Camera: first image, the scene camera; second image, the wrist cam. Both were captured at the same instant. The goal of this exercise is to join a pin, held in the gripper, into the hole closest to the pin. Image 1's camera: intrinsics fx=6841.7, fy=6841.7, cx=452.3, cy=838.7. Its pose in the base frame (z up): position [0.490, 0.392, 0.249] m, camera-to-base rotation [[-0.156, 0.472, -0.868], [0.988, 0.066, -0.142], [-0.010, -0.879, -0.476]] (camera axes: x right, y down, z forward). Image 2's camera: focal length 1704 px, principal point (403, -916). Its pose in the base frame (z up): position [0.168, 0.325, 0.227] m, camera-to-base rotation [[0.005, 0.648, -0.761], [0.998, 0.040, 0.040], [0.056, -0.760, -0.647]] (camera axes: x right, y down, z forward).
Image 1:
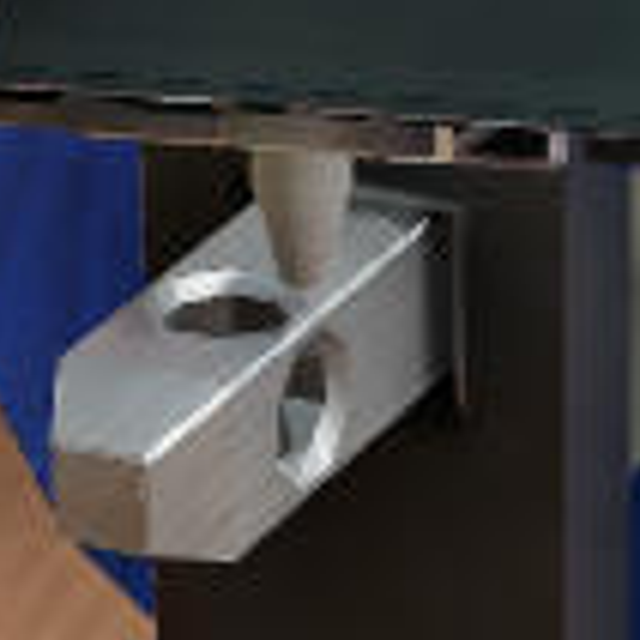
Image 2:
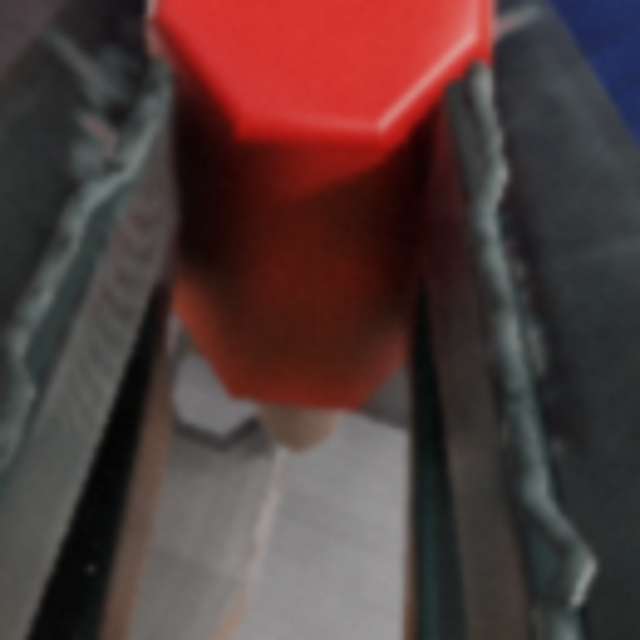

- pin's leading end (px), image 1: (302, 284)
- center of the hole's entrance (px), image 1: (226, 304)
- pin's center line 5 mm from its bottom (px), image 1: (302, 199)
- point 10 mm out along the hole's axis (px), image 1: (221, 142)
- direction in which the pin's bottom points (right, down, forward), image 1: [-0.01, 0.92, 0.39]
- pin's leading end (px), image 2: (298, 429)
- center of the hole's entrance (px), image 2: (220, 360)
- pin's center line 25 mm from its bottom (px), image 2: (308, 261)
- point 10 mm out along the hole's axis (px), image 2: (218, 316)
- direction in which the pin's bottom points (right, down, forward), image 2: [-0.06, 0.82, 0.57]
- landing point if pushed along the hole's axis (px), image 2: (297, 443)
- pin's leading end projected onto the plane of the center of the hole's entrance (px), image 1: (303, 340)

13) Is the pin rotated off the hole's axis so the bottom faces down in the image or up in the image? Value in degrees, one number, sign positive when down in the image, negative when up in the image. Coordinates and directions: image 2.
6

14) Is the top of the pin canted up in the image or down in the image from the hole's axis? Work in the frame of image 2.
up

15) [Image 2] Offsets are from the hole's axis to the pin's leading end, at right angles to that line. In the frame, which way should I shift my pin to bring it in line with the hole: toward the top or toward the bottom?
top
